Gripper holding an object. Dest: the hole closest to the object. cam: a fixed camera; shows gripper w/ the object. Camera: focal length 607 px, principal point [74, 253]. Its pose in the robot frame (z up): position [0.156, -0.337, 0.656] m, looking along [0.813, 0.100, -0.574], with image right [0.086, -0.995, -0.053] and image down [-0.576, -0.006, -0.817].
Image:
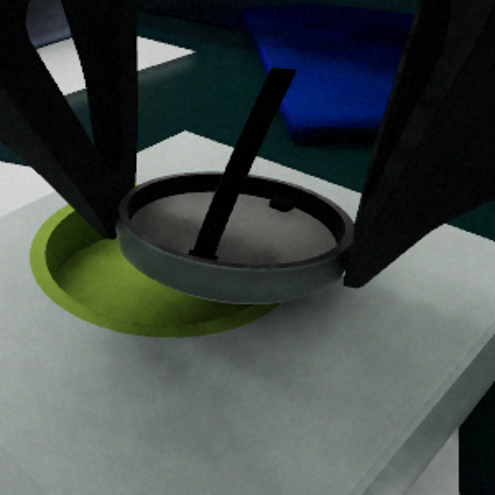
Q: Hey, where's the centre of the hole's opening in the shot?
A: [161, 246]
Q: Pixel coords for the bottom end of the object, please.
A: [227, 250]
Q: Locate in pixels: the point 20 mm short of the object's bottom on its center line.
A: [239, 162]
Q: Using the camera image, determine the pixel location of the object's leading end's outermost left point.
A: [121, 240]
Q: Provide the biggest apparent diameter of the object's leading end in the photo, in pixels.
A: 223 px
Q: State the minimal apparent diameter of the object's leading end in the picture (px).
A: 100 px
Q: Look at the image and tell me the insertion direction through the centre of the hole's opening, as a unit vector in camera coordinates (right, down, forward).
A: [0.05, 0.82, 0.57]
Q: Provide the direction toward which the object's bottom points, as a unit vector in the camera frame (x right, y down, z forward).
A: [0.00, 0.88, 0.48]
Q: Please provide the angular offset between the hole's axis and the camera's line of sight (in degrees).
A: 55°
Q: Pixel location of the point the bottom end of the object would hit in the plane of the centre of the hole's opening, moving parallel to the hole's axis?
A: [225, 267]
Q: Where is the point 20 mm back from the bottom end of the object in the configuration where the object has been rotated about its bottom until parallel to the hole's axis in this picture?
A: [236, 166]
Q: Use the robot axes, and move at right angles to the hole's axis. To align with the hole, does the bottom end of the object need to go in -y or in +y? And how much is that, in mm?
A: +y, 13.7 mm
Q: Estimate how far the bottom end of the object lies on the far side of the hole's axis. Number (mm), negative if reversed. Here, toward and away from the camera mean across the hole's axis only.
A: -6.2
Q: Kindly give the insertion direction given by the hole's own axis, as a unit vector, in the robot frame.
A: [0.00, 0.00, -1.00]
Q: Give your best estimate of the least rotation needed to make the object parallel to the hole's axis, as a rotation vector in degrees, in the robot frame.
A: [-2, -7, 0]
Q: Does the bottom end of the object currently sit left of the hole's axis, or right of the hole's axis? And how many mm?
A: right, 14.5 mm
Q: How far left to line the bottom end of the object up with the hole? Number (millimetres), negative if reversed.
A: 14.5
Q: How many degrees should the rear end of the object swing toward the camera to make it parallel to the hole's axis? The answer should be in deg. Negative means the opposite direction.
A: 7
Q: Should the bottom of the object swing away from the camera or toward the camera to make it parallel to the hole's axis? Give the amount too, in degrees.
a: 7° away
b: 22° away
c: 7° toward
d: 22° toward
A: a
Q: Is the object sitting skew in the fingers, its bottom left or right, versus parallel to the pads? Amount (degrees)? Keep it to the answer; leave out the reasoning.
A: 0°
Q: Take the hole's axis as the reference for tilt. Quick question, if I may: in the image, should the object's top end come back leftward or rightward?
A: It should come back 2° leftward.
